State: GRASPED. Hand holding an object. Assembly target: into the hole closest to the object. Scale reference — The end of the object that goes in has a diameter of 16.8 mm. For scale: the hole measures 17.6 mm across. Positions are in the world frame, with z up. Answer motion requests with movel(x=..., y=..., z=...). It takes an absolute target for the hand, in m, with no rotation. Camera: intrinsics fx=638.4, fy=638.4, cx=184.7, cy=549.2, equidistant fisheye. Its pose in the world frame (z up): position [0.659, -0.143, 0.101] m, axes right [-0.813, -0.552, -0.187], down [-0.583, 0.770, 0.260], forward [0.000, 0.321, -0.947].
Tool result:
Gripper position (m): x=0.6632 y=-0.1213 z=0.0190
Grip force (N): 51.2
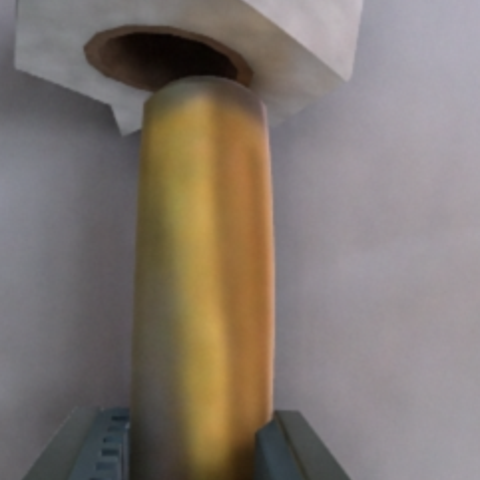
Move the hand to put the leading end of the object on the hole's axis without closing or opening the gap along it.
movel(x=0.6671, y=-0.1196, z=0.0246)
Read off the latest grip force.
51.2 N
